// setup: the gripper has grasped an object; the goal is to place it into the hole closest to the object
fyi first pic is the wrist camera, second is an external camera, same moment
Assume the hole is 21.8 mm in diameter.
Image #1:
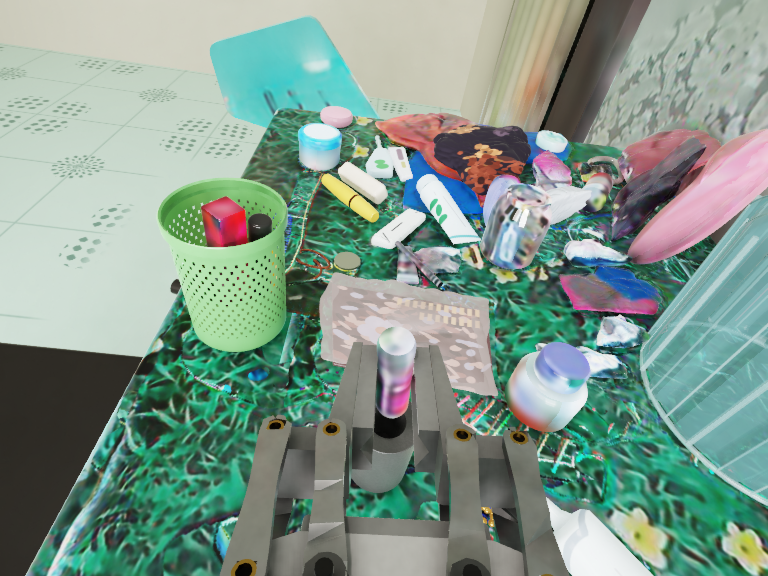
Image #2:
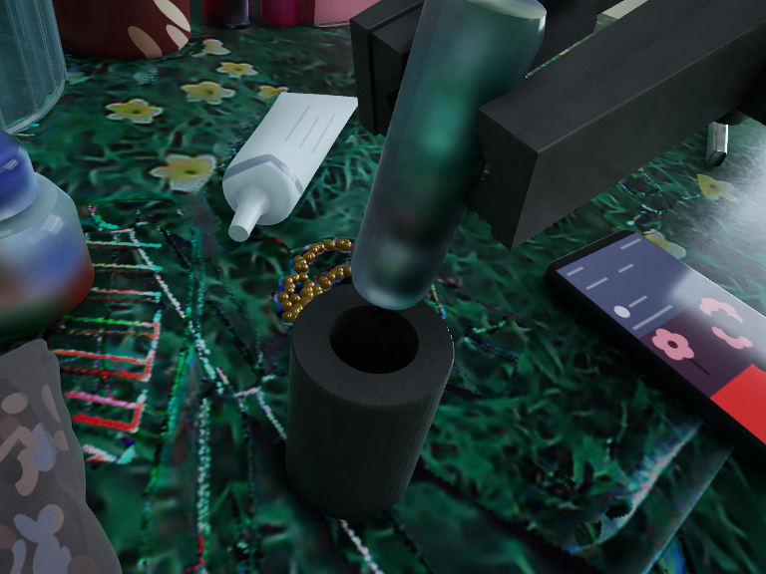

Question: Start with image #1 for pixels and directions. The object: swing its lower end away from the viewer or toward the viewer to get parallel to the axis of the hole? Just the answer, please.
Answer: toward
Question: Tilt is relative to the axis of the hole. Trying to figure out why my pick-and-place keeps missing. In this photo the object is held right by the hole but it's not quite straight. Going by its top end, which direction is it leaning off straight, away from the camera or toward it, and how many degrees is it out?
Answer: Toward the camera, 4°
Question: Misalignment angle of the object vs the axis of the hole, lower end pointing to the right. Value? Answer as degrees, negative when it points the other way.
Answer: 5
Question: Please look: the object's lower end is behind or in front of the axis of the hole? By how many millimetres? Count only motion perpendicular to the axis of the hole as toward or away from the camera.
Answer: in front, 0.5 mm
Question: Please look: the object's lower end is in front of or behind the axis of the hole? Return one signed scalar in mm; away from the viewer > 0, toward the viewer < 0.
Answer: -0.5
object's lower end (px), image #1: (391, 404)
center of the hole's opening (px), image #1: (387, 420)
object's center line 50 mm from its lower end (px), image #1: (395, 352)
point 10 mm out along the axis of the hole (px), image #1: (390, 411)
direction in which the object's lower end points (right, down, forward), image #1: [-0.03, 0.69, 0.72]
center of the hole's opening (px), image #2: (374, 337)
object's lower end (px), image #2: (388, 282)
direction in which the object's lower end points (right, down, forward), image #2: [-0.24, 0.68, 0.69]
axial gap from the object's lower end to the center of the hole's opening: 18.3 mm
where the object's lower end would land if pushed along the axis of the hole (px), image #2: (376, 337)
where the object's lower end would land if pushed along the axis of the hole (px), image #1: (387, 421)
